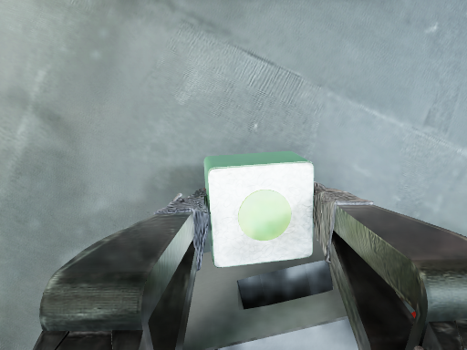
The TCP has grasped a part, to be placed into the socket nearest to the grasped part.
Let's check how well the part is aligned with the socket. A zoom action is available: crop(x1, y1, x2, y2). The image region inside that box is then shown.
crop(100, 70, 380, 350)
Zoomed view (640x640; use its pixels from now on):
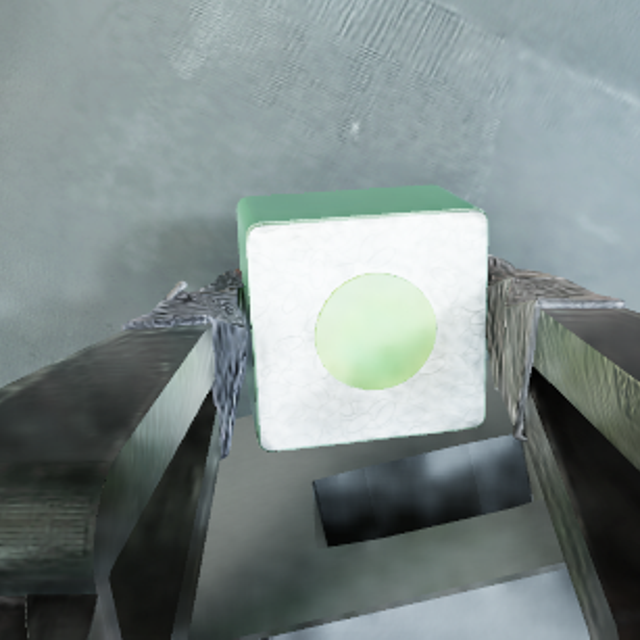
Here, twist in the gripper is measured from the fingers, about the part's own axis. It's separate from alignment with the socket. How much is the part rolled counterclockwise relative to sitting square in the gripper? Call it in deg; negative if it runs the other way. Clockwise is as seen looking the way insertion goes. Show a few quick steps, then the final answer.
Across its leading end, its midline runs from (252, 424) to (463, 400)
Square in the fingers, that would run from (252, 415) to (468, 408)
So it's rolled about 10° counterclockwise
Final answer: +10
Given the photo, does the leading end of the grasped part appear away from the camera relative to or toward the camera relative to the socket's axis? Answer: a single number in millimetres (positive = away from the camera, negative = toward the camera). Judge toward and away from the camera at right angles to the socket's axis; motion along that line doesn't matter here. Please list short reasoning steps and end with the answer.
Leading end at (360, 412), socket at (428, 486)
Gap along the axis ≈ 14.5 mm
Pushed straight in, it lands at (377, 488)
Its miss has a component of 8.4 px away from the camera
Scale that way ≈ 2.72 px/mm
Offset = 8.4 / 2.72 = 3.1 mm
Final answer: +3.1
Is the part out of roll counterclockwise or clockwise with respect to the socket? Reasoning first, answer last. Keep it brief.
Across its leading end, its midline runs from (252, 424) to (463, 400)
Matched to the socket, that would run from (252, 418) to (466, 405)
So it's rolled about 6° counterclockwise
Final answer: counterclockwise
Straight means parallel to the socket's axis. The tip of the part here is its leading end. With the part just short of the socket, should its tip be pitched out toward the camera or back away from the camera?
Out toward the camera
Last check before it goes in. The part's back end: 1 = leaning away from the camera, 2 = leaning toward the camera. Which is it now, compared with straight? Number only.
2
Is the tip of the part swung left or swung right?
It's swung left.
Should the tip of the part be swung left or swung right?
It should be swung right.
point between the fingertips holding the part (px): (360, 282)
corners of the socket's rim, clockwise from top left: (309, 480), (521, 431), (569, 495), (317, 553)
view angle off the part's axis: 64°
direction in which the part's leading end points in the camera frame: [0.04, 0.97, 0.25]
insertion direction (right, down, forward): [0.22, 0.96, 0.17]
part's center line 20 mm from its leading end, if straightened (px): (335, 302)
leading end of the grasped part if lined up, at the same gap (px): (411, 408)
